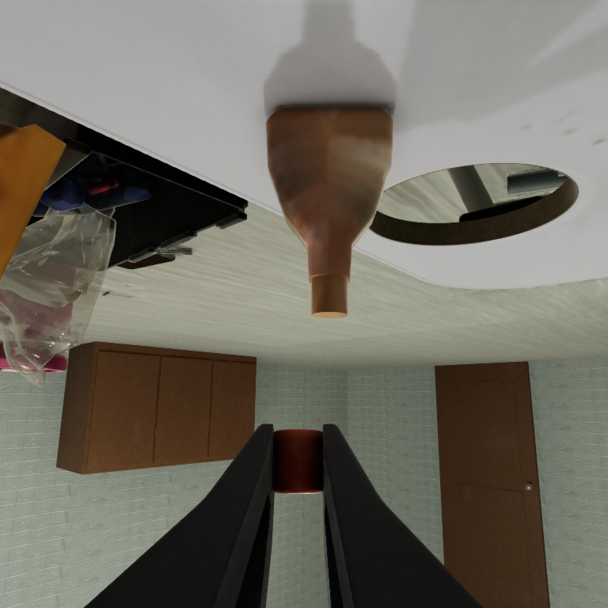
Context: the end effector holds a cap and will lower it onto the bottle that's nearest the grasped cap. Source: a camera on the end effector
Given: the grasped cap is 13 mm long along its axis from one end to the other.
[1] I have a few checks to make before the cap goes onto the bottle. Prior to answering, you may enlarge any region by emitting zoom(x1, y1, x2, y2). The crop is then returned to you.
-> zoom(160, 230, 470, 540)
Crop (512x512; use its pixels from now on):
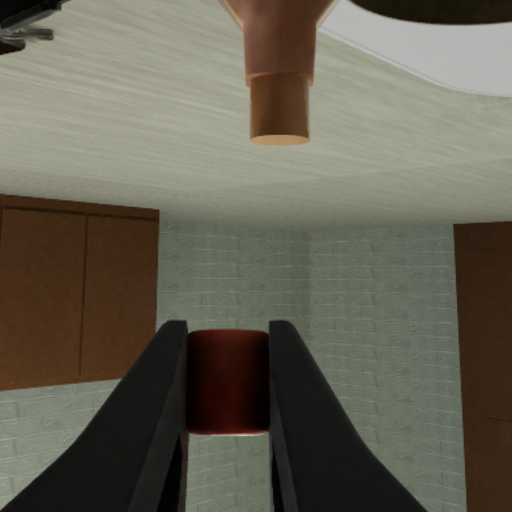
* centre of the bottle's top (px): [279, 140]
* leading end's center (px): [228, 332]
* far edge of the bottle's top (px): [278, 145]
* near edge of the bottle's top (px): [280, 134]
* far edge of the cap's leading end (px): [229, 336]
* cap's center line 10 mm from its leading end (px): [228, 407]

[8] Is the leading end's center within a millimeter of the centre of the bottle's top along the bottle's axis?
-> no
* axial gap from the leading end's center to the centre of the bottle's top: 28.3 mm
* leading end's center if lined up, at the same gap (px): [280, 331]
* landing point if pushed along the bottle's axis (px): [230, 136]
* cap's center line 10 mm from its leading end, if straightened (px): [227, 406]

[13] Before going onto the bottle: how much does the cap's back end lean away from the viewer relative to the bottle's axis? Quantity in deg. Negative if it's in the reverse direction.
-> -8.7

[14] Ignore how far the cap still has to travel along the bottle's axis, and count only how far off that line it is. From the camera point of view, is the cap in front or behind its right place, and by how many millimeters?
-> In front, 3.4 mm

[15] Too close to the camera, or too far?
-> Too close.
